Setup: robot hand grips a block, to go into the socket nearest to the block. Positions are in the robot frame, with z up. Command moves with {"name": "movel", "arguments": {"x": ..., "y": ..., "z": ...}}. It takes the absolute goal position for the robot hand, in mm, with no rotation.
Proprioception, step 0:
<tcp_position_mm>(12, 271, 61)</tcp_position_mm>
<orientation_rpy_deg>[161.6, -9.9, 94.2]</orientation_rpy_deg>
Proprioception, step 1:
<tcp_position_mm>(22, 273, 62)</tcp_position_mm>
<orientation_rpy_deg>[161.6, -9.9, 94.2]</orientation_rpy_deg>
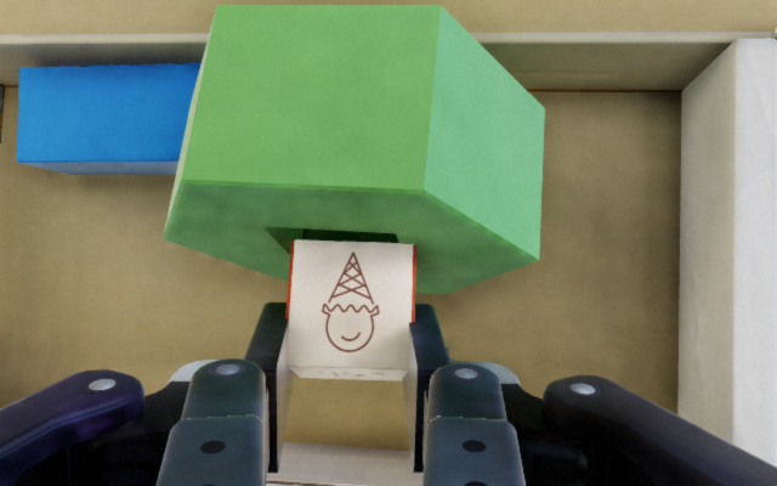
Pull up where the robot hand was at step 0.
(12, 271, 61)
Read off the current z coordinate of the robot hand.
62 mm
